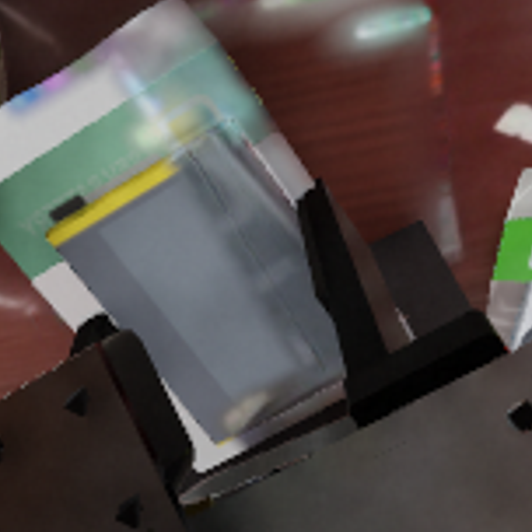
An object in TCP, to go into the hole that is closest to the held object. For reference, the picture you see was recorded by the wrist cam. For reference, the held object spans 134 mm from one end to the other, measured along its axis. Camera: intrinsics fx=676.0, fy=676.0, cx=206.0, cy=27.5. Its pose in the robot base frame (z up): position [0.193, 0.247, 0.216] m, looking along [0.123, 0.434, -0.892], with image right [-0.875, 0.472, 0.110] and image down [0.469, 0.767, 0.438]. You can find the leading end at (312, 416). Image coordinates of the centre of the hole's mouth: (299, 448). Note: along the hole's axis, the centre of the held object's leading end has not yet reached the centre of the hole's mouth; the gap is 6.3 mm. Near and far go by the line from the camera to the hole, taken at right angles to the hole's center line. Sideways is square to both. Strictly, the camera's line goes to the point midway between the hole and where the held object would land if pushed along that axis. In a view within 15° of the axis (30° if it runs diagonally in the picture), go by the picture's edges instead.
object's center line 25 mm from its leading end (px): (267, 359)
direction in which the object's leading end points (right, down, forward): [0.57, 0.80, 0.19]
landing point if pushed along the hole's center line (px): (320, 426)
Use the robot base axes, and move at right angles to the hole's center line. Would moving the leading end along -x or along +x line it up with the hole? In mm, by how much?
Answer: 8.2 mm +x
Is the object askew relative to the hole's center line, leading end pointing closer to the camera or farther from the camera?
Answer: closer
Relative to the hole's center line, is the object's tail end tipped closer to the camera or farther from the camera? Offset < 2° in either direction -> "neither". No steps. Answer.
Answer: farther
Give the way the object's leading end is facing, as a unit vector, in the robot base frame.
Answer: [-0.10, 0.96, 0.25]
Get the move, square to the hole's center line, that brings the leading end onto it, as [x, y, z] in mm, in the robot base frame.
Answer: [8.2, 0.0, 3.4]
